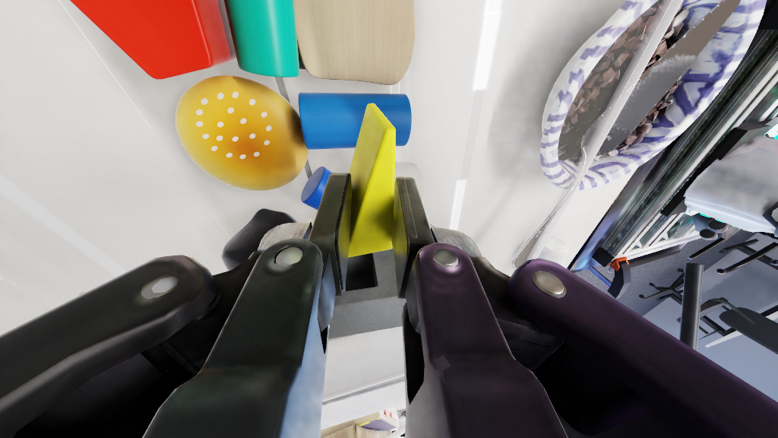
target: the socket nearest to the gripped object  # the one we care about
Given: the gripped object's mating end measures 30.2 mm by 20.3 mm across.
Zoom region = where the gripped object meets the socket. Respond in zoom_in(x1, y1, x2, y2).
zoom_in(210, 0, 620, 410)
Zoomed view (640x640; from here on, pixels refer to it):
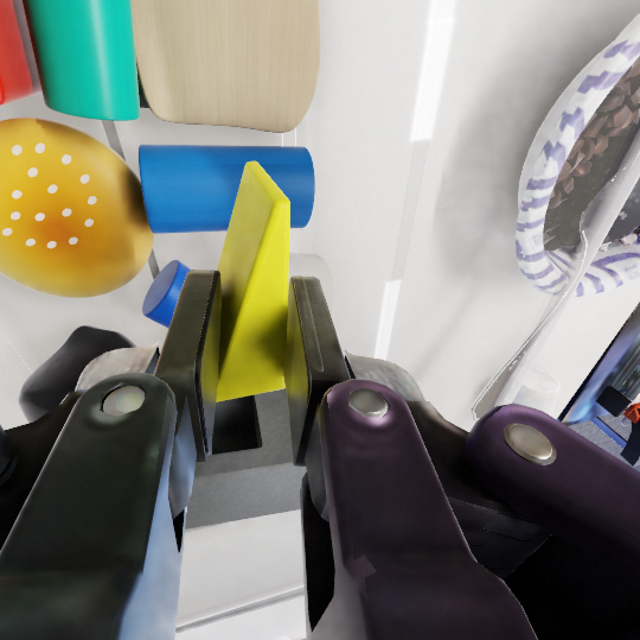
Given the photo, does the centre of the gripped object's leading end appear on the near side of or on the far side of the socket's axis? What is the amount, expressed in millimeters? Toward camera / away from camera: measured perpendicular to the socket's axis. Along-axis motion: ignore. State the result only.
near side, 18.5 mm
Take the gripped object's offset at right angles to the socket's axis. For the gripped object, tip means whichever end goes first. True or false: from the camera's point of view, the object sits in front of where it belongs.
True
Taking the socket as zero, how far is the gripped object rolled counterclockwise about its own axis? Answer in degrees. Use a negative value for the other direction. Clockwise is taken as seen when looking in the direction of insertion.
4
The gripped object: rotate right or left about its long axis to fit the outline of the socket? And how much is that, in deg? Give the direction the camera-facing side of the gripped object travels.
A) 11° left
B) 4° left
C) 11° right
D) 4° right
B
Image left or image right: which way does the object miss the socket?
Image right
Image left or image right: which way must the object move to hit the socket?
Image left
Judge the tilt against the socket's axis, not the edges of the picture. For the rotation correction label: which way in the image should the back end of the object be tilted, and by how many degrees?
Right, 2°
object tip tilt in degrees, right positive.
2
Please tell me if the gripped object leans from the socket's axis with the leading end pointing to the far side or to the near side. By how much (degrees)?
0°
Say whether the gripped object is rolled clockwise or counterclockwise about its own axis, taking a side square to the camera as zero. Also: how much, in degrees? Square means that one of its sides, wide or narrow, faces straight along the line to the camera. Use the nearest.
counterclockwise, 4°
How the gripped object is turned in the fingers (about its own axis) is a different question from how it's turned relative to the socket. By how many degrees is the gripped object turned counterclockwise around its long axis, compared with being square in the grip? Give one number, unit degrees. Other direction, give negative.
11
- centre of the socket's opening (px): (231, 418)
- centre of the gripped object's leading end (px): (239, 358)
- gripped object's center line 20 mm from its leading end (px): (232, 297)
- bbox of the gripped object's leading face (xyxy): [200, 322, 286, 405]
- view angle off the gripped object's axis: 48°
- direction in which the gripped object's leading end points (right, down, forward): [0.01, 0.77, 0.64]
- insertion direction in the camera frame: [-0.01, 0.78, 0.63]
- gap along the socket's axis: 48.2 mm
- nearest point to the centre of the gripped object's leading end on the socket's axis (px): (220, 321)
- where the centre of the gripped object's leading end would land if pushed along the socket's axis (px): (247, 456)
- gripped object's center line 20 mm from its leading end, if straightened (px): (234, 297)
